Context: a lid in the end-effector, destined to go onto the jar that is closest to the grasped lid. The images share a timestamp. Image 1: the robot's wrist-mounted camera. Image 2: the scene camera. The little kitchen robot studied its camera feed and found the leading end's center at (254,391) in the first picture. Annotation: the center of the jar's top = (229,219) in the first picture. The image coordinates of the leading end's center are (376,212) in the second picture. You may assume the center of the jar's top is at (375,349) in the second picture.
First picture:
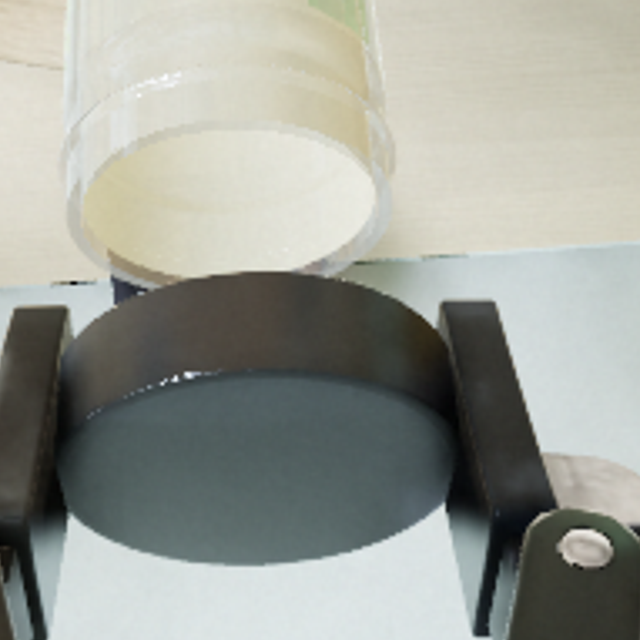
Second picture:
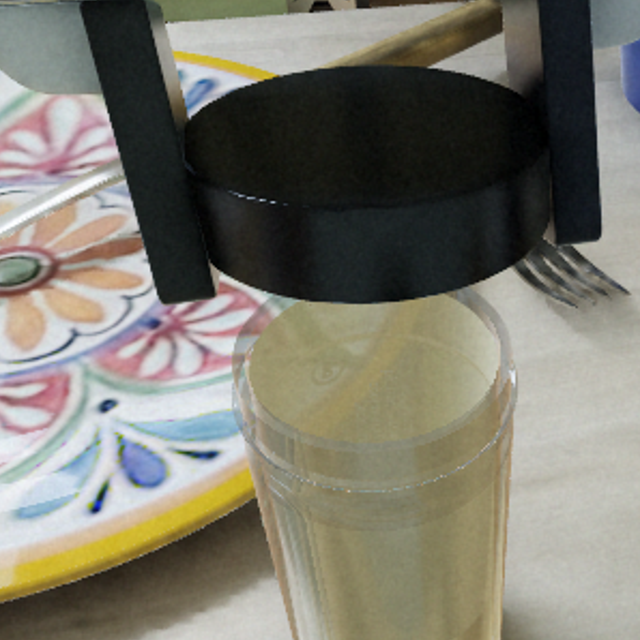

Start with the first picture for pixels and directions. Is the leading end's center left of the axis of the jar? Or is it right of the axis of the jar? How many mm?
2.0 mm right
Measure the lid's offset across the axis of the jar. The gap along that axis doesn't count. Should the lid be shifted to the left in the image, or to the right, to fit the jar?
It should be shifted to the left.
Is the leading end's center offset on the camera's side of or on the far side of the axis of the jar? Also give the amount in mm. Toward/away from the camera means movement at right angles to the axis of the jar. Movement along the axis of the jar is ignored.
0.5 mm to the camera's side
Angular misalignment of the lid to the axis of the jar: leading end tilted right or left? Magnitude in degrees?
1° right
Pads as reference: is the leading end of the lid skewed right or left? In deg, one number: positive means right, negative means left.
-1
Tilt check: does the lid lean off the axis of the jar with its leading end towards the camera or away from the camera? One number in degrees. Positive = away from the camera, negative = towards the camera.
+8
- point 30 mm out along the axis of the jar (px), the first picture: (239,420)
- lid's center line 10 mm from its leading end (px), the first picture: (257,460)
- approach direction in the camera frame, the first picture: [-0.05, -0.87, 0.49]
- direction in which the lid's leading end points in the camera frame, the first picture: [-0.03, -0.79, 0.61]
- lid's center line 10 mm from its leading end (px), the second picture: (369,146)
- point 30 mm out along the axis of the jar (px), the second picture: (361,194)
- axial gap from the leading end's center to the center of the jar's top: 26.4 mm
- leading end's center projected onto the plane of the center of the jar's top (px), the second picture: (386,345)
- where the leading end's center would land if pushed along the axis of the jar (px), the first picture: (244,217)
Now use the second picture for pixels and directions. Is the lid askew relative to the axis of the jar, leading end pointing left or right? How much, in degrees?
2° right
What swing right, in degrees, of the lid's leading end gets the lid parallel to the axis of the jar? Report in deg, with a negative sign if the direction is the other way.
-2
